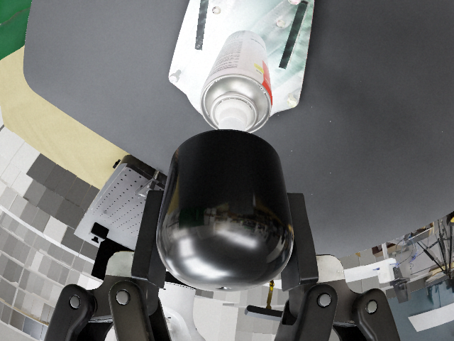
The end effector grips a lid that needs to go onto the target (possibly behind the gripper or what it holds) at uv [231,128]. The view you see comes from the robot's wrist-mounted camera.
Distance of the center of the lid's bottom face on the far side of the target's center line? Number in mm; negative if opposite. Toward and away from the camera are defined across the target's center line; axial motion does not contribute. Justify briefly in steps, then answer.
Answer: Leading end at (225, 173), target at (231, 128)
Gap along the axis ≈ 37.7 mm
Pushed straight on, it lands at (233, 125)
Its miss has a component of 3.4 px towards the camera
Scale that way ≈ 1.3 px/mm
Offset = 3.4 / 1.3 = 2.6 mm
Final answer: -2.6
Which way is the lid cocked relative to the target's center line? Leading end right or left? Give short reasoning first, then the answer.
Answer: Leading end at (225, 173)
50 mm back along its center line: (224, 281)
If it were straight, that would be at (209, 280)
The difference has a component of 14.7 px right
At about 2.83 px/mm, that's 14.7 / 2.83 = 5.2 mm
Its rear end leans asin(5.2 / 50) = 6° that way, so its leading end points left
Final answer: Left
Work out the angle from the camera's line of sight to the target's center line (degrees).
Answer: 39
